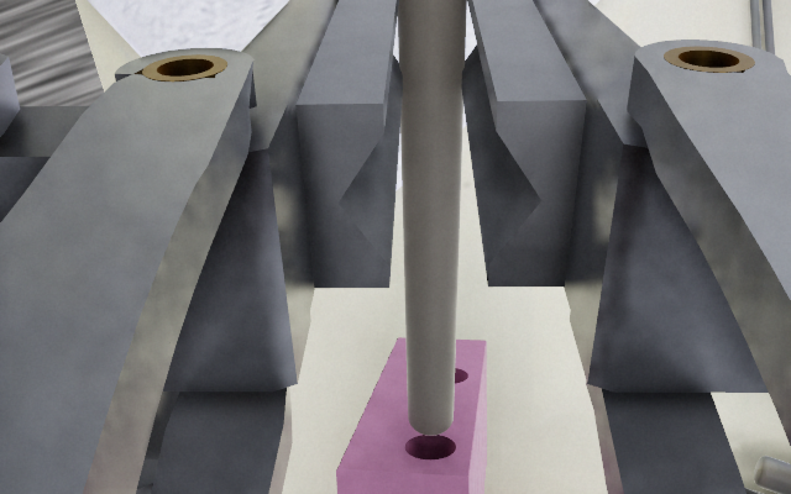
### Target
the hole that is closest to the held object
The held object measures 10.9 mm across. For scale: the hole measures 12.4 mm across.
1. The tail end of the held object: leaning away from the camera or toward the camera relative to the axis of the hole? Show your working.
If it were straight, the held object would be seen about 63° from end-on
It's seen about 39° from end-on
Its tail end leans 63 - 39 = 24° toward the camera, so its leading end points away from the camera
Final answer: toward

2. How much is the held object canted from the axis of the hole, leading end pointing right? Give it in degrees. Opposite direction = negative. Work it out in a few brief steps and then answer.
Leading end at (430, 420)
50 mm back along its center line: (431, 259)
If it were straight, that would be at (426, 218)
The difference has a component of 3.4 px right
At about 4.68 px/mm, that's 3.4 / 4.68 = 0.7 mm
Its tail end leans asin(0.7 / 50) = 1° that way, so its leading end points left
Final answer: -1
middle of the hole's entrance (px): (430, 446)
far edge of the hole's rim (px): (430, 434)
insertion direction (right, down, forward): [0.03, 0.97, 0.23]
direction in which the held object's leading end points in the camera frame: [0.03, 0.80, 0.61]
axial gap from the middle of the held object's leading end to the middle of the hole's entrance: 6.6 mm
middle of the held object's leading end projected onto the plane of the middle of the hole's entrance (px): (431, 445)
